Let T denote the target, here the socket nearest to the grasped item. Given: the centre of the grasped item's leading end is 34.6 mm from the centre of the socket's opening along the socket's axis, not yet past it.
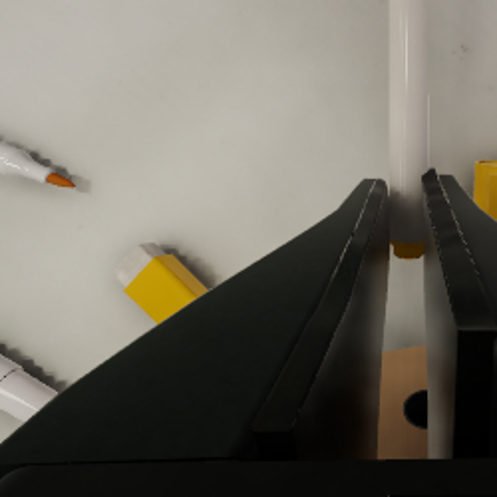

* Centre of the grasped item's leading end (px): [409, 255]
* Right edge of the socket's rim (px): [447, 408]
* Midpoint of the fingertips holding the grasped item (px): [409, 238]
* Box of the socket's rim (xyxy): [405, 391, 447, 426]
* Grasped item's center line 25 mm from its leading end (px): [408, 148]
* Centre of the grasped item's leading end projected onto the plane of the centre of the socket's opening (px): [411, 380]

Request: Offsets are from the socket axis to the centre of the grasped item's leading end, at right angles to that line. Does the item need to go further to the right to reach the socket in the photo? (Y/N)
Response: Y

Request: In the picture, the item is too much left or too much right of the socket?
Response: Too much left

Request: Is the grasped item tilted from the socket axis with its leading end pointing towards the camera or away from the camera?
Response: Towards

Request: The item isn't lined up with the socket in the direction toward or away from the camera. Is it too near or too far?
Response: Too far
